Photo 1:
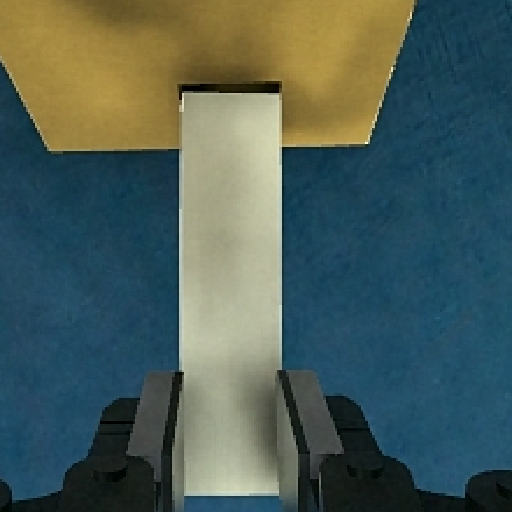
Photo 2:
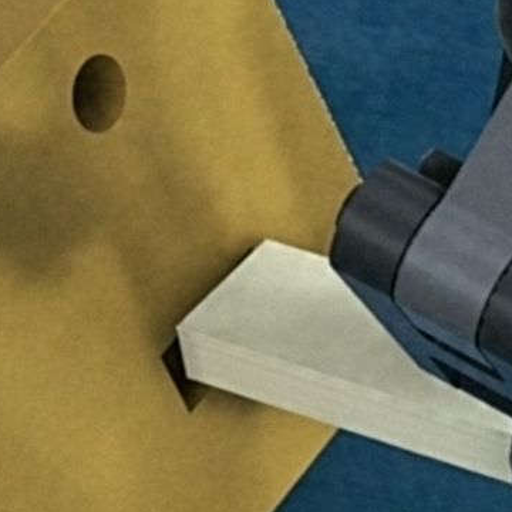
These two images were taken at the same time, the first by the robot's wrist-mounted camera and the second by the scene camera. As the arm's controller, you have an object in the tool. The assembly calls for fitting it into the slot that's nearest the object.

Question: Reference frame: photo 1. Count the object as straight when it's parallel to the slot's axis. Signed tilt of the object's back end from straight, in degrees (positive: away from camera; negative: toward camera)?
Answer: +11°
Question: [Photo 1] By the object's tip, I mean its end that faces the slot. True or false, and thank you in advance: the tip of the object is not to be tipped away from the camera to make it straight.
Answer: False
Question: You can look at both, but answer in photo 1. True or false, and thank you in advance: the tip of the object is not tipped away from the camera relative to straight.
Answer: True
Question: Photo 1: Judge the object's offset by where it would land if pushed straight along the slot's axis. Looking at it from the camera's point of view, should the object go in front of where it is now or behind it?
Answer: behind
